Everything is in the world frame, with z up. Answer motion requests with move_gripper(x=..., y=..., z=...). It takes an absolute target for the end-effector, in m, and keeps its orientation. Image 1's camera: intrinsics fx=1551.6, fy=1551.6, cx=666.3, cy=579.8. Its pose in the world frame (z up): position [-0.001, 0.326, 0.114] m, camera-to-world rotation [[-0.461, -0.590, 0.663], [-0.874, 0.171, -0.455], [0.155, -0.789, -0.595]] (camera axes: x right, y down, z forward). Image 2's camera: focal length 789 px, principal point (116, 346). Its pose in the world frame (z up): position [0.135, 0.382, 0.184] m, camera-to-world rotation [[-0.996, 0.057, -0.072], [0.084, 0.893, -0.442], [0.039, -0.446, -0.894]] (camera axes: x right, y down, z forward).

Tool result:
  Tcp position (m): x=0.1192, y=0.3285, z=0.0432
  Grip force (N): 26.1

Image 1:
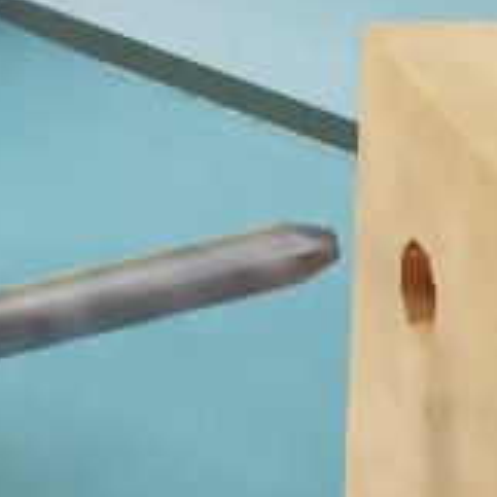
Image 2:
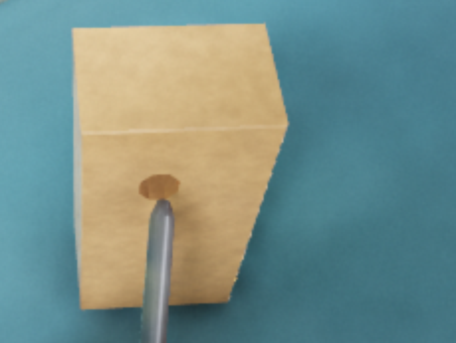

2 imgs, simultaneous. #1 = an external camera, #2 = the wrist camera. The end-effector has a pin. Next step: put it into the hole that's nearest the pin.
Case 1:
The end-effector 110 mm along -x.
move_gripper(x=0.0092, y=0.3285, z=0.0432)

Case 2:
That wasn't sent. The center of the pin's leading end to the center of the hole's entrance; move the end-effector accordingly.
move_gripper(x=0.1188, y=0.3214, z=0.0384)
